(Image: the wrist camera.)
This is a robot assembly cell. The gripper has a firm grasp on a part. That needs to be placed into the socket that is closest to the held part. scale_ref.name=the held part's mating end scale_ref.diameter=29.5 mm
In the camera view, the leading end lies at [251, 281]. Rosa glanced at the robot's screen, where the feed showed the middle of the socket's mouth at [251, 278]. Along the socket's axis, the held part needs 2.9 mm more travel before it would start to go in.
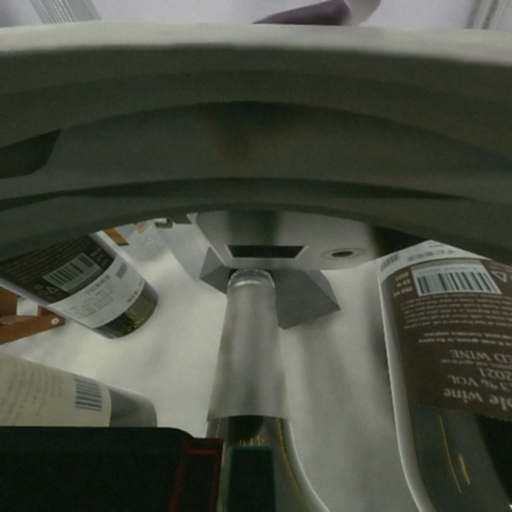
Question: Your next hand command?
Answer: Tilt the part's back end 4.8° away from the camera, pivoting on its leading end. Then guide it straight in.

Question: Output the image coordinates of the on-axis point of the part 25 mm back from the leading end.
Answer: [250, 315]

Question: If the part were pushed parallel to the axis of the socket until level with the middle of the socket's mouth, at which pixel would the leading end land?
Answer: [251, 278]
